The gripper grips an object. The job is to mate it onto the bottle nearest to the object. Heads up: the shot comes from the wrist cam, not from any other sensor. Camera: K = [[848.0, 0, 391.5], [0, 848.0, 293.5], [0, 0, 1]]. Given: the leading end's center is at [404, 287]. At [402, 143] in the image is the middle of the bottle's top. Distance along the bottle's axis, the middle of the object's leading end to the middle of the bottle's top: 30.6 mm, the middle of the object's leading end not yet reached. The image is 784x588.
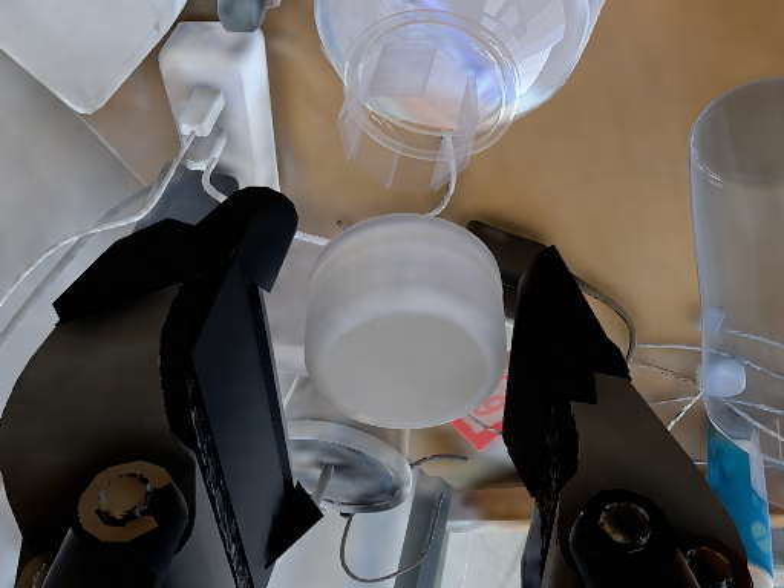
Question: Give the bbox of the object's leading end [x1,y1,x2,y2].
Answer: [309, 212, 500, 352]

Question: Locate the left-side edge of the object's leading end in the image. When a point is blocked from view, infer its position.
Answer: [309, 273]

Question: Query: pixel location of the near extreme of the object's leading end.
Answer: [423, 212]

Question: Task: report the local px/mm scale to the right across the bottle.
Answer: 5.6

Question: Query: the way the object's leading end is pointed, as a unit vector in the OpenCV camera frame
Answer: [0.00, -0.68, 0.73]

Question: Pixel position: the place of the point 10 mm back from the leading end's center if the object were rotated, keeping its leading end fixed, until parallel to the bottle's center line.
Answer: [392, 338]

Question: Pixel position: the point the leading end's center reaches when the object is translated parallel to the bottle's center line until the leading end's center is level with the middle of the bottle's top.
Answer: [437, 158]

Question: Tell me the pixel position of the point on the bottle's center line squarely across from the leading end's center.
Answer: [365, 271]

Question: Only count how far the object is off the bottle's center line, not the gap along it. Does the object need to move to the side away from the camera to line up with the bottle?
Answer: No

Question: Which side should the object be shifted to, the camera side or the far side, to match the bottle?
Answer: The camera side, 1 mm.

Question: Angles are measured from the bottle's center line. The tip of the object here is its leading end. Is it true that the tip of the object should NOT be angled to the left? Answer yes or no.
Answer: yes

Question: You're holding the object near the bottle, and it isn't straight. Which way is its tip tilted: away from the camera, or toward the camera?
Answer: away
